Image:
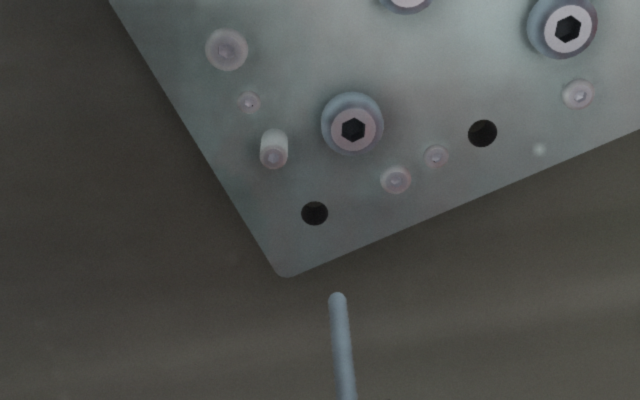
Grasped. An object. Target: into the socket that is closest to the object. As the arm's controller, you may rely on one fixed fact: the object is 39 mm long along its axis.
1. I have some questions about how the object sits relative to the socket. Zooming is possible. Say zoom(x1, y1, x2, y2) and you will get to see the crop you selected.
zoom(200, 110, 490, 400)
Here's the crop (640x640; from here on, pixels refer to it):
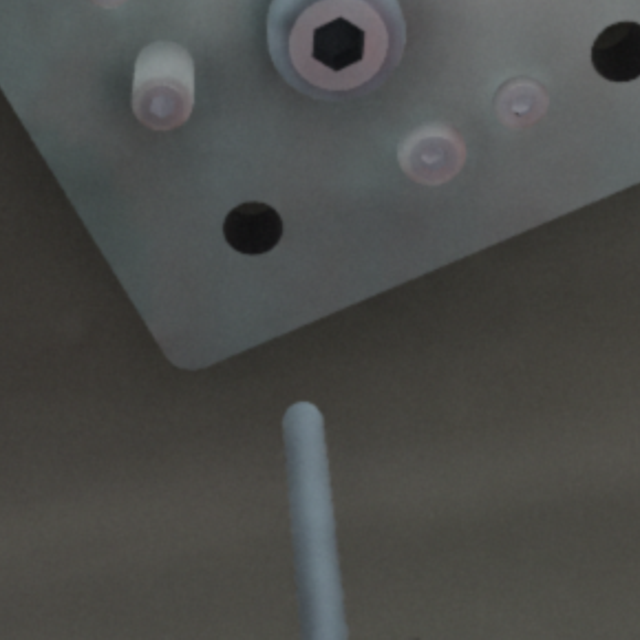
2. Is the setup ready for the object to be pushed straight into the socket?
Not yet. Move the object 0.3 cm left and 0.2 cm toward the camera. Then guide it straight in.
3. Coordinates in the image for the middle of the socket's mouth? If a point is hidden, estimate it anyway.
[253, 228]
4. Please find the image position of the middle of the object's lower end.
[302, 416]
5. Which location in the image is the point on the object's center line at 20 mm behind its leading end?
[318, 579]
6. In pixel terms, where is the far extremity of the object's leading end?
[303, 433]
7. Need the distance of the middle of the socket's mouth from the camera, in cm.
15.6 cm
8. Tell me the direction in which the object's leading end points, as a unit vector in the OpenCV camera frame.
[-0.04, -0.46, 0.89]
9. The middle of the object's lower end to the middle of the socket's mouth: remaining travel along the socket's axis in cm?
3.0 cm
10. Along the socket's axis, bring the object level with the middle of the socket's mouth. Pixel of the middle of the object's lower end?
[286, 245]
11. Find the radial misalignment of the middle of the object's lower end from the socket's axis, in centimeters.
0.4 cm
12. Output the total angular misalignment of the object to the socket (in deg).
1 degree
